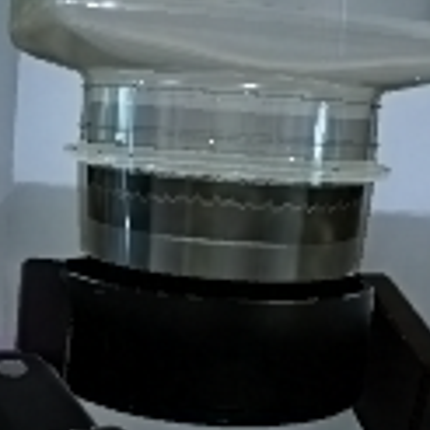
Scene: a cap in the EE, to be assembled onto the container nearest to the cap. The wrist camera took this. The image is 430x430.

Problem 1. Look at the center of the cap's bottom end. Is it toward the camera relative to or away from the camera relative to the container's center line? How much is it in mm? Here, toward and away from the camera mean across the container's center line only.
Unclear from this view: probably between 15.0 mm toward and 3.0 mm away. I'd look again from closer, or from another side.

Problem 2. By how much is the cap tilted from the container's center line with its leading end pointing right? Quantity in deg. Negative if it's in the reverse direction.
0
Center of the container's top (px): (219, 255)
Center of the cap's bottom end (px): (215, 273)
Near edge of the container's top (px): (217, 280)
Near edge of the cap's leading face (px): (213, 300)
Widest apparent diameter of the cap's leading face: 317 px
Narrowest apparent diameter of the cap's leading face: 46 px
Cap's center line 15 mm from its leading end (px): (208, 358)
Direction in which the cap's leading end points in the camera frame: [0.06, -1.00, -0.01]
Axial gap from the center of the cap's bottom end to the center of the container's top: 3.1 mm
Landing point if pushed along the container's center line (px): (217, 255)
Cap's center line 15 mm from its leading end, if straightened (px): (208, 357)
